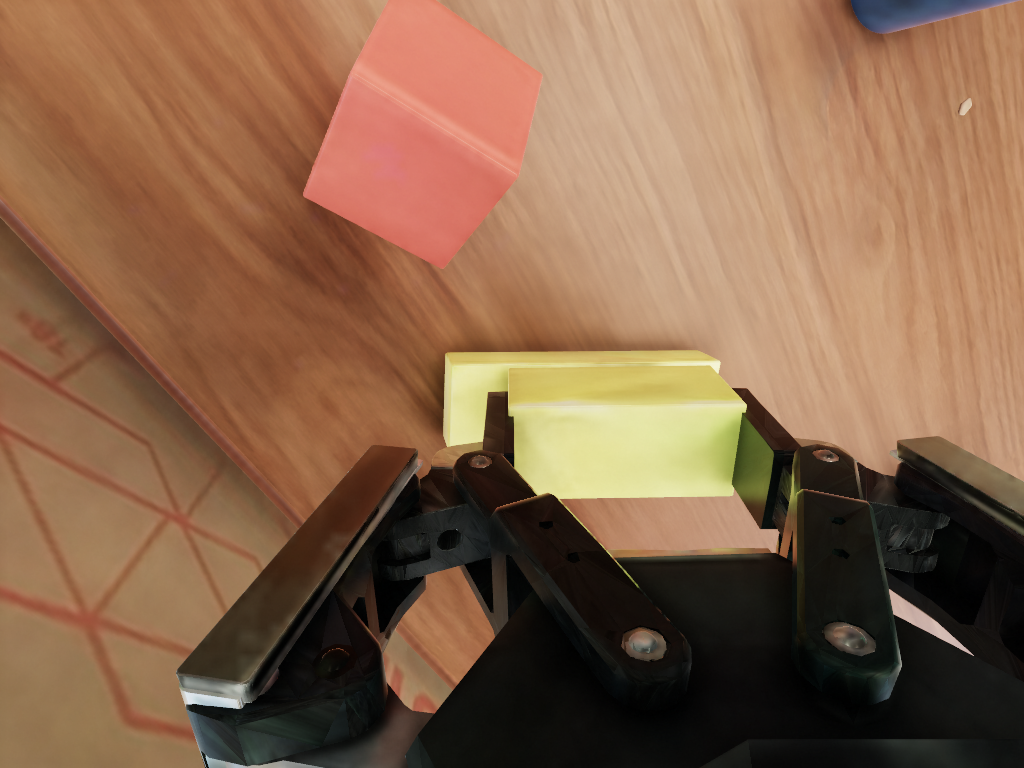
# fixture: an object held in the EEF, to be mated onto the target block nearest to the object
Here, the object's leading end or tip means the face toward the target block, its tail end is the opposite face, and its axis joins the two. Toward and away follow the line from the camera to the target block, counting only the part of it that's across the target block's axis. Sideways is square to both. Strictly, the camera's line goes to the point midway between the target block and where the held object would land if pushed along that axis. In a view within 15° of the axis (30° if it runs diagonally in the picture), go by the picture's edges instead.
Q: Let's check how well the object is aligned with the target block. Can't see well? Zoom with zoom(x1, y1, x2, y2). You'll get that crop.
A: zoom(390, 248, 910, 768)
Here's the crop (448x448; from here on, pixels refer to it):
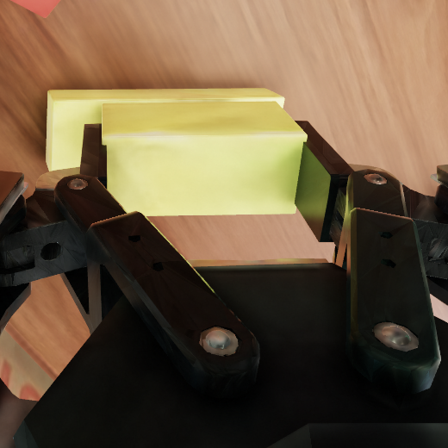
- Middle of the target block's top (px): [172, 136]
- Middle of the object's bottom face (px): [187, 137]
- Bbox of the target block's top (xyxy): [50, 96, 286, 178]
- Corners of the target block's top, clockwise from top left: [52, 100], [286, 96], [272, 167], [50, 178]
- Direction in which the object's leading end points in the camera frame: [0.00, -0.39, 0.92]
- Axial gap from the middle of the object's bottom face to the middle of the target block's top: 8.6 mm
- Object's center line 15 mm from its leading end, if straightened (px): [205, 155]
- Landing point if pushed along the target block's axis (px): [178, 128]
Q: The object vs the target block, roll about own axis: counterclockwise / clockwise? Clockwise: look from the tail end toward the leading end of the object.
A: Counterclockwise
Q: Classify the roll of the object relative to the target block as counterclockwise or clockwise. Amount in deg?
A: Counterclockwise, 5°
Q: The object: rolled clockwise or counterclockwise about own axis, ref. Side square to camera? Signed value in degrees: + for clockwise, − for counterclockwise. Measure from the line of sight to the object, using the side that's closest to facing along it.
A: 20
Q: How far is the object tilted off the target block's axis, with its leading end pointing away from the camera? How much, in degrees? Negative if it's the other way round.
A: 8
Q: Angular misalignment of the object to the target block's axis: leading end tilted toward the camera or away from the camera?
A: Away
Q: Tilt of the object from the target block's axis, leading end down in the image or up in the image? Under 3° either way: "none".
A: Up
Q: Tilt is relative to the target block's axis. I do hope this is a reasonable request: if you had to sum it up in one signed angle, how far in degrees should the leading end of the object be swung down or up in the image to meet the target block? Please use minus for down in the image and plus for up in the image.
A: -12°
